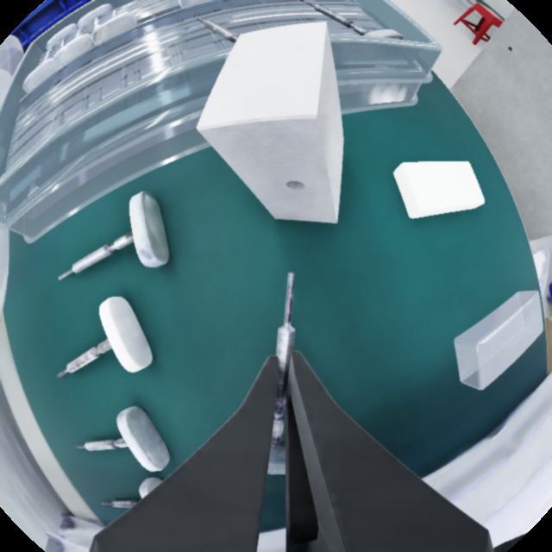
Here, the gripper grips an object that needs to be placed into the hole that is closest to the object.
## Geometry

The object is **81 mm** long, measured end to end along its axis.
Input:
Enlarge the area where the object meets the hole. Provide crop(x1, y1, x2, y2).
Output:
crop(210, 170, 430, 390)
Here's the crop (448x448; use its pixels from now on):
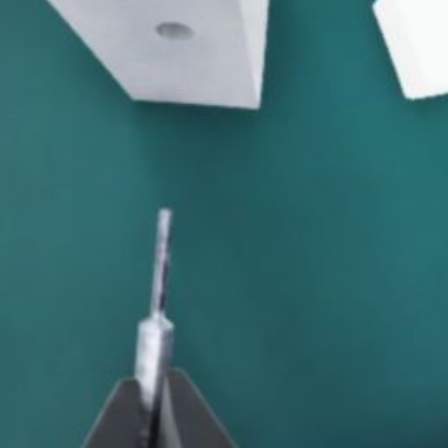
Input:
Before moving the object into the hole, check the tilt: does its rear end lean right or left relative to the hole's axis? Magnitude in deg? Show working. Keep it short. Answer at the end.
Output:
Leading end at (166, 208)
30 mm back along its center line: (150, 385)
If it were straight, that would be at (136, 394)
The difference has a component of 12.8 px right
At about 6.06 px/mm, that's 12.8 / 6.06 = 2.1 mm
Its rear end leans asin(2.1 / 30) = 4° that way, so its leading end points left
So: right, 4°
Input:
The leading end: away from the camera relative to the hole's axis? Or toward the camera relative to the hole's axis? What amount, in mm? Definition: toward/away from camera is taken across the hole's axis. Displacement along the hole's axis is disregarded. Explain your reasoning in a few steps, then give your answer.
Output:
Leading end at (166, 208), hole at (174, 31)
Gap along the axis ≈ 28.6 mm
Pushed straight in, it lands at (190, 43)
Its miss has a component of 9.5 px away from the camera
Scale that way ≈ 2.57 px/mm
Offset = 9.5 / 2.57 = 3.7 mm
So: away, 3.7 mm
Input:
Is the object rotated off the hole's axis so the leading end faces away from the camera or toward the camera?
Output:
toward
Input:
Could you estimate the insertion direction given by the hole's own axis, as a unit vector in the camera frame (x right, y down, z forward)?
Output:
[0.16, -0.98, 0.09]
